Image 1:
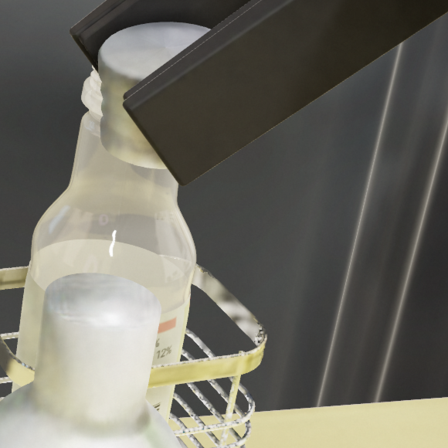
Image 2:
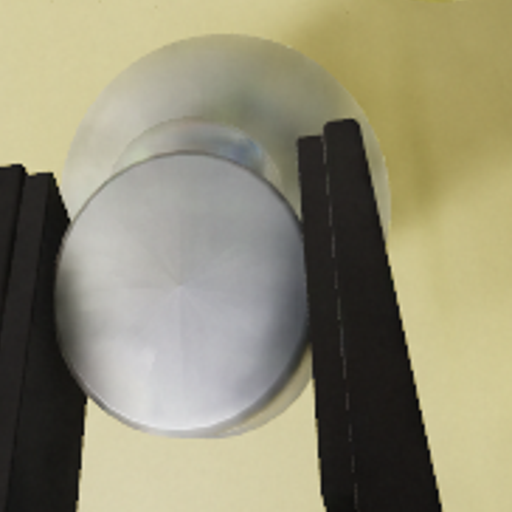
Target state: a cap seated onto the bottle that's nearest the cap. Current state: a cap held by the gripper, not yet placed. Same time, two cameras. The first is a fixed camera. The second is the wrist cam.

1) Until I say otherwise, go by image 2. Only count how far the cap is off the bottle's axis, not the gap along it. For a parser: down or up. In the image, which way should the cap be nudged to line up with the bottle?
up
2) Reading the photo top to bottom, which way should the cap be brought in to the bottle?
Toward the top
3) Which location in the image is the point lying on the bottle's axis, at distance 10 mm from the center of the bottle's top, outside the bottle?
(183, 210)
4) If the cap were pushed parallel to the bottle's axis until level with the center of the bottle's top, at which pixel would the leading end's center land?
(235, 282)
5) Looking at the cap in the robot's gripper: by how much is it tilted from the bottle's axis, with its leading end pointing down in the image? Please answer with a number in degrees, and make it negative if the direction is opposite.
10.1
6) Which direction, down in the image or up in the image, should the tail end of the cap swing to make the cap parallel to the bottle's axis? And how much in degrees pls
down, 10.1°
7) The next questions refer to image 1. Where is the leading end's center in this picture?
(165, 140)
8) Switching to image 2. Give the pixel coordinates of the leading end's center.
(213, 306)
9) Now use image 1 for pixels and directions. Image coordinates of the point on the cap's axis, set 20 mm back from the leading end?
(165, 57)
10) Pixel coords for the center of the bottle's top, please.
(102, 301)
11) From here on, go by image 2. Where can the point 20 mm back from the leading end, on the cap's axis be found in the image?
(184, 288)
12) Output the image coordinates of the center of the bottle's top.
(190, 208)
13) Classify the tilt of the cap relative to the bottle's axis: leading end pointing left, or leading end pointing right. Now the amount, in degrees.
right, 4.0°
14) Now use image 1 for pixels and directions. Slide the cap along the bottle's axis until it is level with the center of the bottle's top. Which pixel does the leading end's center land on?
(140, 287)
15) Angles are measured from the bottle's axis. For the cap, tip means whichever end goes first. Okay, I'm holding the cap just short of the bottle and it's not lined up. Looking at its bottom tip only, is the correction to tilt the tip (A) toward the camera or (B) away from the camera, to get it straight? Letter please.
A
